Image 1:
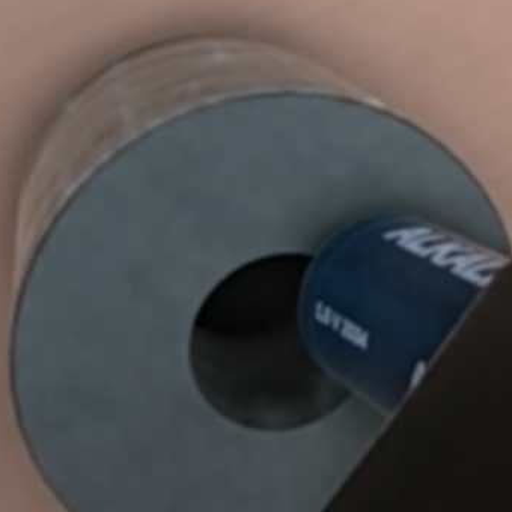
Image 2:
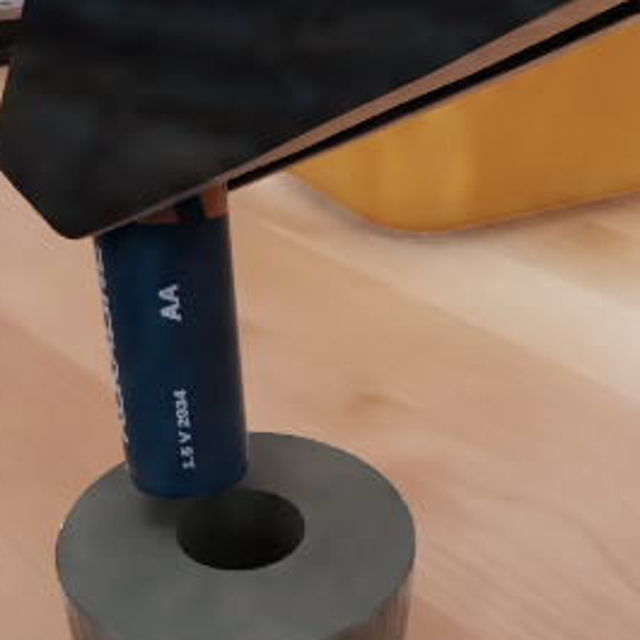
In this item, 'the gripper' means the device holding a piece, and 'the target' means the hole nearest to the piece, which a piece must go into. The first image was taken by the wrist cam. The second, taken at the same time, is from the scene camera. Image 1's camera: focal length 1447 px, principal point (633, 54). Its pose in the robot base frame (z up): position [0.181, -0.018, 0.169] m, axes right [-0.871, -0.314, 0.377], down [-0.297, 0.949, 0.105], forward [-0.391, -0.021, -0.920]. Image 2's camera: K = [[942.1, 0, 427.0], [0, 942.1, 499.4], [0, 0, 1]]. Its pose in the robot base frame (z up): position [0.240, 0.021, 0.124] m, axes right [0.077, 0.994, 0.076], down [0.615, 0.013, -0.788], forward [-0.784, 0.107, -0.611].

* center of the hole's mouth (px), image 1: (283, 342)
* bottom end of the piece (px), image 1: (378, 296)
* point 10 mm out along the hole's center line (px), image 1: (304, 380)
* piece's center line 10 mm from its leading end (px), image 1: (434, 329)
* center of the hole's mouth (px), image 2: (241, 527)
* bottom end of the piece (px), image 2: (190, 475)
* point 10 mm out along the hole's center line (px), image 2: (237, 458)
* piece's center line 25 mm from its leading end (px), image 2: (165, 263)
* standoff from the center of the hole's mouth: 3.5 mm
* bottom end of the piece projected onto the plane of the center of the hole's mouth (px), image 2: (192, 498)
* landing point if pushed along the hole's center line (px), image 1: (369, 286)

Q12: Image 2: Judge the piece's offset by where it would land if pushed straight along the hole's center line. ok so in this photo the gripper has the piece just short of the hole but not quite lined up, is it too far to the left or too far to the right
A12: too far to the left

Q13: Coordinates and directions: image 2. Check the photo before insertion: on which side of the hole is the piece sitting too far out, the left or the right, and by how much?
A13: The left, 5.3 mm

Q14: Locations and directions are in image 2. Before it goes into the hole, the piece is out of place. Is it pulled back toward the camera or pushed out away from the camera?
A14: Pushed out

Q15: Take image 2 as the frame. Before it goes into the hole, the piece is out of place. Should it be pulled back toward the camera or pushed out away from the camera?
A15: Pulled back

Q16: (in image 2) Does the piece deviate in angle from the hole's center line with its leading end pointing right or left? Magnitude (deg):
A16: right, 1 deg

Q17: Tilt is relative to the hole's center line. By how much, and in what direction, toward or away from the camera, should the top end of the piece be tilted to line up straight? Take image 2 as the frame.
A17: 12° toward the camera

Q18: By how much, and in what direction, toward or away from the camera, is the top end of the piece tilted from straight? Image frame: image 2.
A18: 12° away from the camera
